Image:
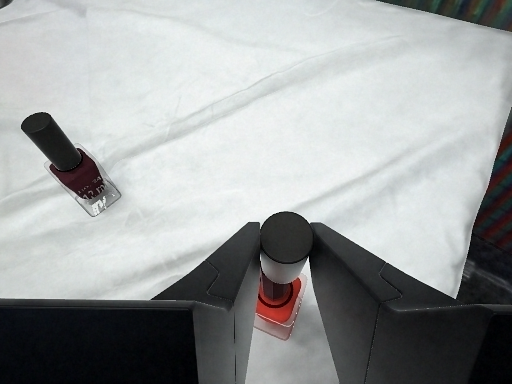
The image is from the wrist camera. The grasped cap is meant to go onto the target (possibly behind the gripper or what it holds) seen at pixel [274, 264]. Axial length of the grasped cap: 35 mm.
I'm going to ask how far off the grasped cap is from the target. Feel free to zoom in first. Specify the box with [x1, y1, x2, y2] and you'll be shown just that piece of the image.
[220, 180, 330, 290]
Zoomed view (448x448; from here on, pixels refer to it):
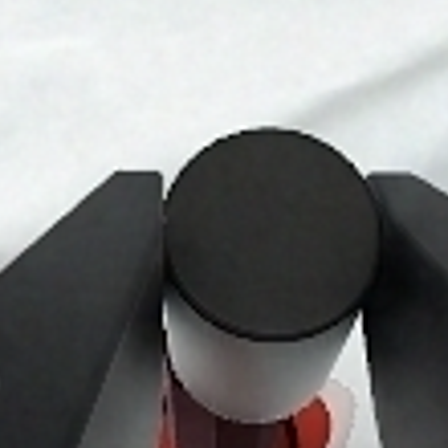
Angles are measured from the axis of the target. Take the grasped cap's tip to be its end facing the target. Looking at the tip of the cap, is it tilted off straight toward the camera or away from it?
Away
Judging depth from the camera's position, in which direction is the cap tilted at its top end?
Toward the camera's position
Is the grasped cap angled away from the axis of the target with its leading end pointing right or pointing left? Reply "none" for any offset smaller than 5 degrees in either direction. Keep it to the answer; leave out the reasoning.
none
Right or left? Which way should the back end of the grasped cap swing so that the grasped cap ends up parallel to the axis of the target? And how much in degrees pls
1 degree left
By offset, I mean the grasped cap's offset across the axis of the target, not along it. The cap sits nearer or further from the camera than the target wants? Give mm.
Further, 0.7 mm.
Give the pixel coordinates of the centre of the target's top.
[223, 346]
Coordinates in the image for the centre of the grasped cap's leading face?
[252, 336]
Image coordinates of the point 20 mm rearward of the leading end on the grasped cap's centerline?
[262, 281]
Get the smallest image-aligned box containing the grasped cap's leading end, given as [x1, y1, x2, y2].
[167, 253, 337, 423]
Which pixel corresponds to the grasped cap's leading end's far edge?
[255, 253]
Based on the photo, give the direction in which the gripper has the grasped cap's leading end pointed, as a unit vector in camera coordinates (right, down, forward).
[0.03, 0.43, 0.90]
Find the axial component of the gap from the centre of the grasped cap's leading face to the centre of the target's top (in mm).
1.4
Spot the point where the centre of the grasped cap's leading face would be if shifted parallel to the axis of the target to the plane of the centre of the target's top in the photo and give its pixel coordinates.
[251, 341]
